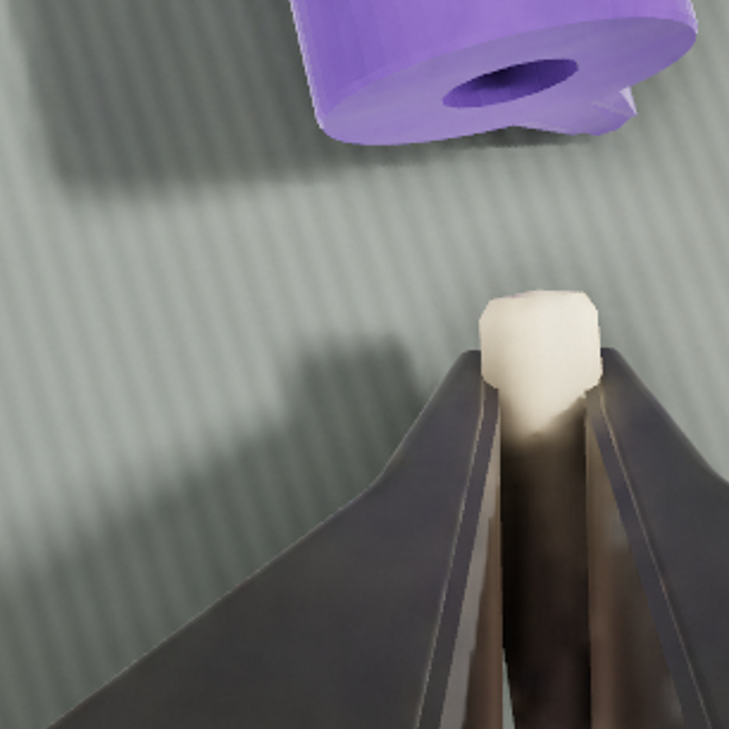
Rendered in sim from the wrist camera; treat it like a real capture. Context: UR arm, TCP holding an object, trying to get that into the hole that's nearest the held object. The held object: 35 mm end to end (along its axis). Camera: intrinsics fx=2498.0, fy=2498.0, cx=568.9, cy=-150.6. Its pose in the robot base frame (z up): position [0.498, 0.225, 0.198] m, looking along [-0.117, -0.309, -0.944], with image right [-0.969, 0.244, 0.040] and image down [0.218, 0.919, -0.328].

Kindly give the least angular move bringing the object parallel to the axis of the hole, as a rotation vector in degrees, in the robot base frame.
[6, 0, 10]

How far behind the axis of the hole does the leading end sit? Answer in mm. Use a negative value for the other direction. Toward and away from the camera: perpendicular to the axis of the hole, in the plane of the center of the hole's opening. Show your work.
Leading end at (536, 290), hole at (510, 83)
Gap along the axis ≈ 13.2 mm
Pushed straight in, it lands at (492, 108)
Its miss has a component of 19.2 px away from the viewer
Scale that way ≈ 3.22 px/mm
Offset = 19.2 / 3.22 = 6.0 mm
Answer: 6.0

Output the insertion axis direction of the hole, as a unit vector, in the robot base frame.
[0.00, -1.00, 0.00]

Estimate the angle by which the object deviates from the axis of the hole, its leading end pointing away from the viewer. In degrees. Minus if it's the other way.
-6

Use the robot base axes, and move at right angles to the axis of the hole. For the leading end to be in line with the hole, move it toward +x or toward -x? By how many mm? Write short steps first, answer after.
Move to the right ≈ 1.7 mm, along [-1.00, 0.00, 0.07]
Move away from the viewer ≈ -6.0 mm, along [-0.07, 0.00, -1.00]
x: 1.7 × -1.0 + -6.0 × -0.07 = -1.3 mm
Answer: 1.3 mm -x

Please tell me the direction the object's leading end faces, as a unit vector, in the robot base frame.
[-0.17, -0.98, 0.11]

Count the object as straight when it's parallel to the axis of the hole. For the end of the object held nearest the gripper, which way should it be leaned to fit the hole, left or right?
right
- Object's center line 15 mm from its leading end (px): (551, 513)
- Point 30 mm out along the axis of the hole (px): (620, 521)
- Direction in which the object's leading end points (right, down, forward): [-0.07, -0.97, 0.22]
